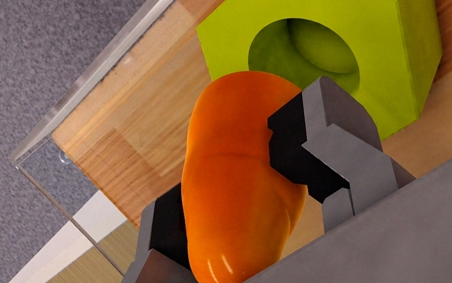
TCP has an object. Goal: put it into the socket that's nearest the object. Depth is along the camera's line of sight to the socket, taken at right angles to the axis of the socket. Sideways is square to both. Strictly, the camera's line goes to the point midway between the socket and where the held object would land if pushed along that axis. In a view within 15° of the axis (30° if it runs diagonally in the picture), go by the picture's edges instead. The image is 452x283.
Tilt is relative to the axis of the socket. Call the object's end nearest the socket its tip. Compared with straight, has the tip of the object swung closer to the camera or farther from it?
farther

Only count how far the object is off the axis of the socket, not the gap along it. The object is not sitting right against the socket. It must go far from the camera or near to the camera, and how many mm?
Near to the camera, by 1.9 mm.

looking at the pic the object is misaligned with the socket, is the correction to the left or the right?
to the right

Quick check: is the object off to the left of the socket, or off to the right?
It's off to the left.

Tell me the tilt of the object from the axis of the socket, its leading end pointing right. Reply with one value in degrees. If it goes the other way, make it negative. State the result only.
-11.0

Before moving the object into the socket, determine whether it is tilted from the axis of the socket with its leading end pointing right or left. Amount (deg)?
11.0 degrees left
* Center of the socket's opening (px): [301, 72]
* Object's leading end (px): [256, 126]
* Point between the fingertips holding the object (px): [250, 156]
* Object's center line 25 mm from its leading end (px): [240, 187]
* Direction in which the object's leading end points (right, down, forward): [0.21, -0.48, 0.85]
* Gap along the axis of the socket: 29.8 mm
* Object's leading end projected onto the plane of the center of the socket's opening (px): [295, 74]
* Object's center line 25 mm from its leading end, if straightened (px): [214, 183]
